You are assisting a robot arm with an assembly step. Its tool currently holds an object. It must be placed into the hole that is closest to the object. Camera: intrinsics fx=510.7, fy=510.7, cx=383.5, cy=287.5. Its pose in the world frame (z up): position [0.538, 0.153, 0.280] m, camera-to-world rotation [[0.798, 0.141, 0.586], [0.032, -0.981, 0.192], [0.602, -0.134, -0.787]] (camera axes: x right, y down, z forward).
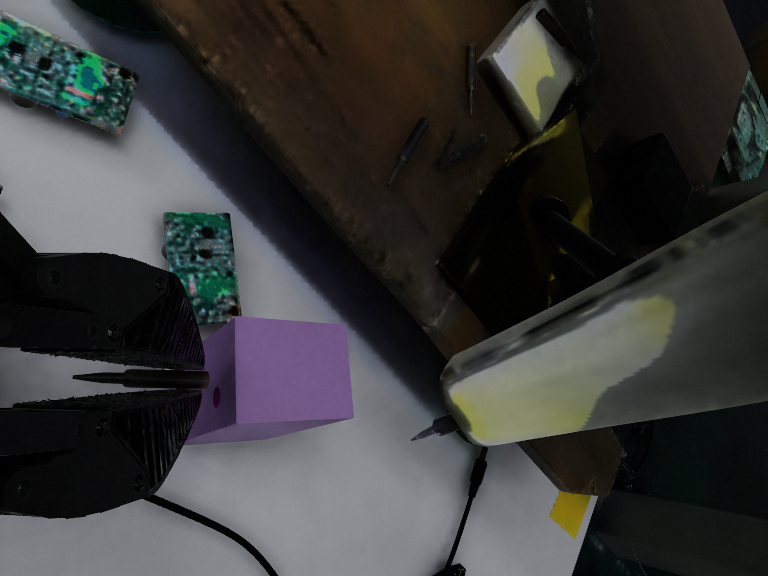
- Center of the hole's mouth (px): (216, 397)
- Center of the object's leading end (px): (206, 380)
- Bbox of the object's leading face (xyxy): [203, 371, 209, 388]
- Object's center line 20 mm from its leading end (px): (151, 378)
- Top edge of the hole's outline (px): (217, 387)
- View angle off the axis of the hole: 71 deg
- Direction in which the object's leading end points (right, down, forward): [0.80, 0.13, 0.58]
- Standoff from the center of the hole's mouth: 5.6 mm
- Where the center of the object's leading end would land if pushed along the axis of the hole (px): (220, 380)
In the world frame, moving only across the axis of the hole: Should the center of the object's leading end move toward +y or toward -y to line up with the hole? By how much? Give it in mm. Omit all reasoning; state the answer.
6.7 mm -y
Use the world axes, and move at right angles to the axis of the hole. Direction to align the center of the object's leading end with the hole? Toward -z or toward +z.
-z
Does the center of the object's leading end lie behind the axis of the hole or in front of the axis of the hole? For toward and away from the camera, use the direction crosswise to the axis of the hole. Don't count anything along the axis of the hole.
In front
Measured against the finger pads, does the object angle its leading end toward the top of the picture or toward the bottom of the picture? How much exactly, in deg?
0 deg
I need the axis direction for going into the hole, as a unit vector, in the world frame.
[1.00, 0.03, 0.00]
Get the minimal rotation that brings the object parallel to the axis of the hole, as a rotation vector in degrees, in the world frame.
[0, 0, 1]
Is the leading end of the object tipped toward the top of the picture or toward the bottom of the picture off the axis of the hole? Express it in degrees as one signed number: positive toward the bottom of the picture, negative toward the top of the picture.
1
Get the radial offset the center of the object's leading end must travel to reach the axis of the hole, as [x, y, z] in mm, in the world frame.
[0.2, -6.7, -3.7]
